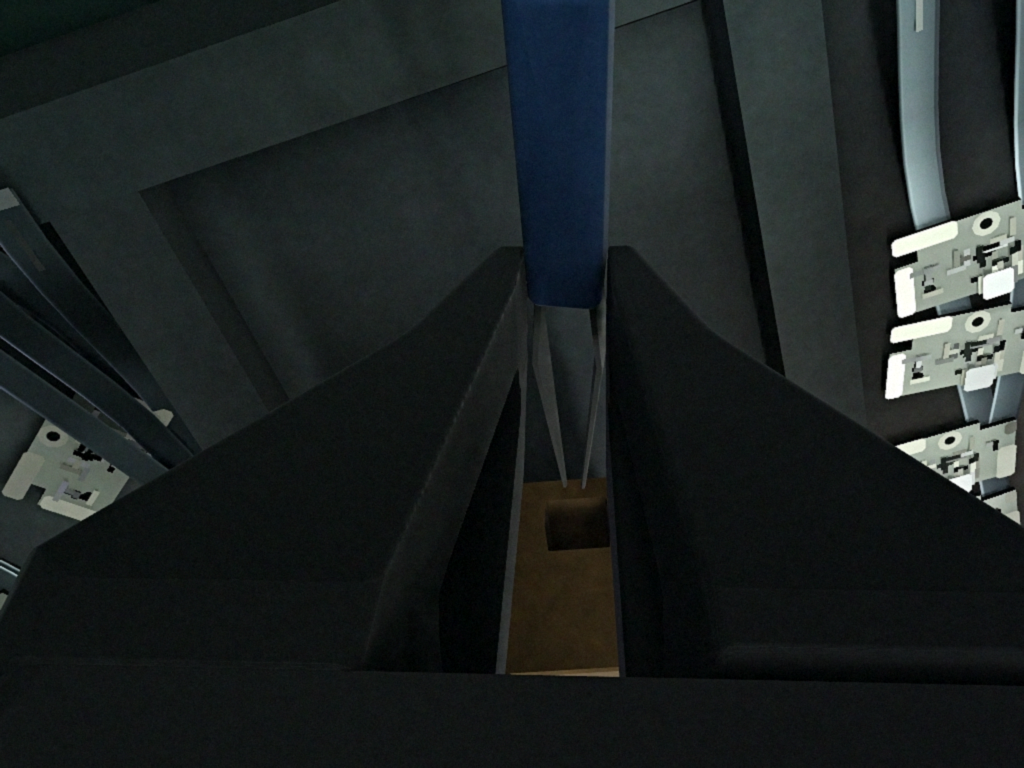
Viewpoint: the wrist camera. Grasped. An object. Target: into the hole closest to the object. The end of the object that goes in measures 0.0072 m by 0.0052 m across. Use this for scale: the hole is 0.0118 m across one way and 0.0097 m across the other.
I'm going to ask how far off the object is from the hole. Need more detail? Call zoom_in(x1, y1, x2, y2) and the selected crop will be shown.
zoom_in(460, 370, 670, 580)
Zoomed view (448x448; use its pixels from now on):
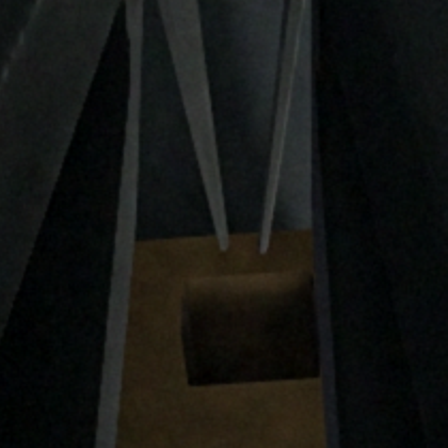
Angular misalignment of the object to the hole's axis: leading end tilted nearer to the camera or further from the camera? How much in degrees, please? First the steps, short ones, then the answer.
Leading end at (243, 246)
30 mm back along its center line: (239, 80)
If it were straight, that would be at (227, 65)
The difference has a component of 16.3 px nearer to the camera
At about 13.26 px/mm, that's 16.3 / 13.26 = 1.2 mm
Its tail end leans asin(1.2 / 30) = 2° that way, so its leading end points further from the camera
Answer: Further, 2 degrees
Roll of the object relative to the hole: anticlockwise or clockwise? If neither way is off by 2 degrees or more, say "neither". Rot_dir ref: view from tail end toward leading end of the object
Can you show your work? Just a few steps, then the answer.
Across its leading end, its midline runs from (217, 244) to (268, 248)
Matched to the hole, that would run from (217, 248) to (268, 245)
So it's rolled about 9° clockwise
Answer: Clockwise
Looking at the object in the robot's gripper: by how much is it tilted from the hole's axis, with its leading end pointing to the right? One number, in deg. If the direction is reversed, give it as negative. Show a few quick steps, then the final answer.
Leading end at (243, 246)
30 mm back along its center line: (239, 80)
If it were straight, that would be at (227, 65)
The difference has a component of 10.6 px to the right
At about 15.03 px/mm, that's 10.6 / 15.03 = 0.7 mm
Its tail end leans asin(0.7 / 30) = 1° that way, so its leading end points to the left
Answer: -1
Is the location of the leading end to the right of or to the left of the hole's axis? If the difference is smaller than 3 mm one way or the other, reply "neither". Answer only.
neither
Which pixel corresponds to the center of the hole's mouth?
(250, 327)
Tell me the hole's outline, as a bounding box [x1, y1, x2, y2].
[178, 269, 325, 386]
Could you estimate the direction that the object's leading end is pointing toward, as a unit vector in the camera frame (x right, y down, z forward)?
[0.06, 0.45, 0.89]
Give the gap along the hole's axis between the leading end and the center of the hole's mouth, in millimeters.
17.0 mm
